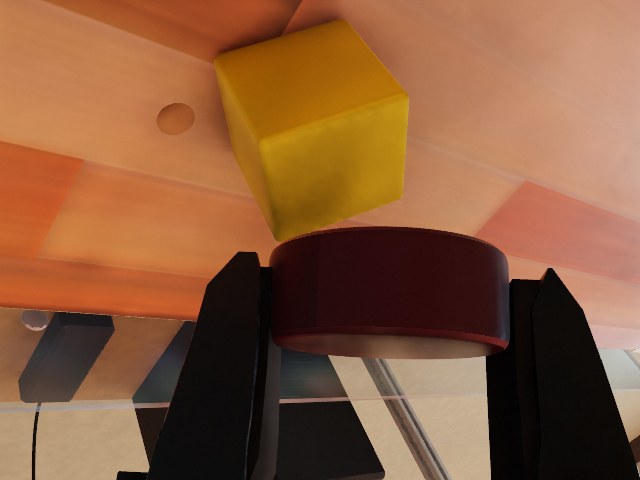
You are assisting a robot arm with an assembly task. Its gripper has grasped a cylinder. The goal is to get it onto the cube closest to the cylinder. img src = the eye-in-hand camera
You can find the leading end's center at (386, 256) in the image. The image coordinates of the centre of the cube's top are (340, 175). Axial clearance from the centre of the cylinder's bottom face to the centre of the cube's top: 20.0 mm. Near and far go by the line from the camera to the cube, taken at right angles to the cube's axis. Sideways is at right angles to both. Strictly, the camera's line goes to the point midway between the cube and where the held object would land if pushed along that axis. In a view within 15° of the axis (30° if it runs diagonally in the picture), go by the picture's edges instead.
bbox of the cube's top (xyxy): [260, 94, 411, 246]
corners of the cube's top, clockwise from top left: (260, 142), (411, 94), (403, 200), (277, 246)
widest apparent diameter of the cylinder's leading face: 236 px
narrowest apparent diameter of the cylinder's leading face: 57 px
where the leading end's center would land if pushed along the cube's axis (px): (341, 184)
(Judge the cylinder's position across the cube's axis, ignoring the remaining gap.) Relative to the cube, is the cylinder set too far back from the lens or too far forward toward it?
Too far back from the lens, 2.5 mm.
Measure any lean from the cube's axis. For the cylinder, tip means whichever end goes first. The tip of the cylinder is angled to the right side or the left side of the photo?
It is angled to the right side.
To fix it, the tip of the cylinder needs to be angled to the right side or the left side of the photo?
It needs to be angled to the left side.
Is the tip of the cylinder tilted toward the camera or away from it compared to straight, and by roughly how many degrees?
Toward the camera, 15.8°
